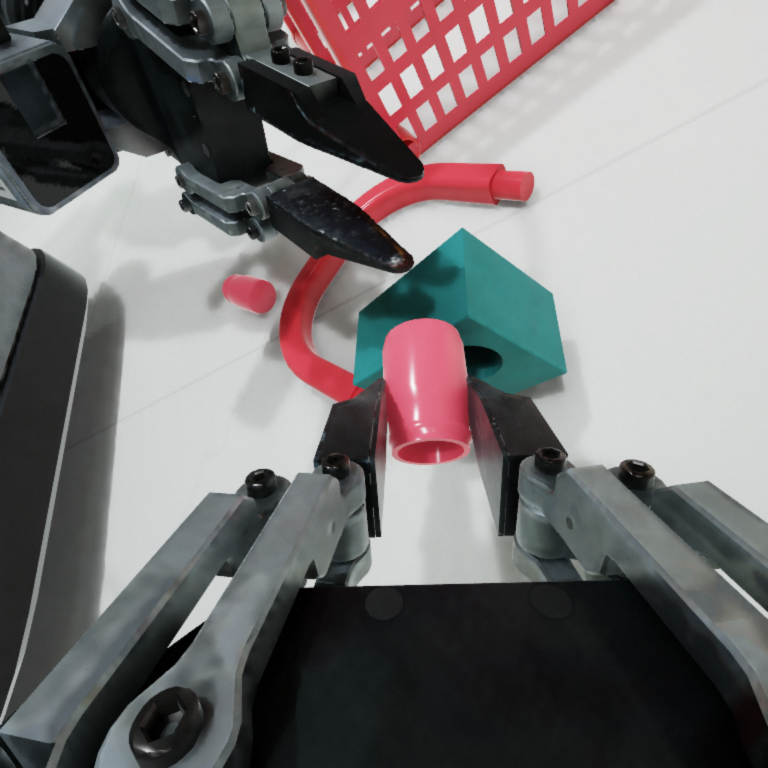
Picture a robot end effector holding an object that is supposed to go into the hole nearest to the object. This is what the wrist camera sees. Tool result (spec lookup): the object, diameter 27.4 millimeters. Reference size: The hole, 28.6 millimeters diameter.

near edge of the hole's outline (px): (466, 345)
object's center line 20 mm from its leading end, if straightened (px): (421, 389)
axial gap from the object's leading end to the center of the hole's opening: 2 mm

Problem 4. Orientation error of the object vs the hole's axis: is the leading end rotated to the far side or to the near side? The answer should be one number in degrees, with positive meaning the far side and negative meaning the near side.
1

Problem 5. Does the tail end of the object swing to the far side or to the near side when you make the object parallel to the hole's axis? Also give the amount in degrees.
1° to the far side

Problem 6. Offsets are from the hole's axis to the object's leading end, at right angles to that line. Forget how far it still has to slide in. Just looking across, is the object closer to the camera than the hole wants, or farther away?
closer

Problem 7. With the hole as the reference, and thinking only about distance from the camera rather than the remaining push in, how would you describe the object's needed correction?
Further from the camera
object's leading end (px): (421, 338)
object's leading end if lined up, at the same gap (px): (465, 368)

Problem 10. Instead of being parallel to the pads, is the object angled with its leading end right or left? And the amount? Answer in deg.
1° left
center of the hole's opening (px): (465, 365)

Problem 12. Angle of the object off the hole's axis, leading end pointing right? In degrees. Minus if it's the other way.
-4

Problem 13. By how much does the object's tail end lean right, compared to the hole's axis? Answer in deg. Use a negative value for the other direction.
4
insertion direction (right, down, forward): [0.04, -0.89, 0.46]
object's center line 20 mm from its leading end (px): (425, 388)
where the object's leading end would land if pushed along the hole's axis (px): (421, 334)
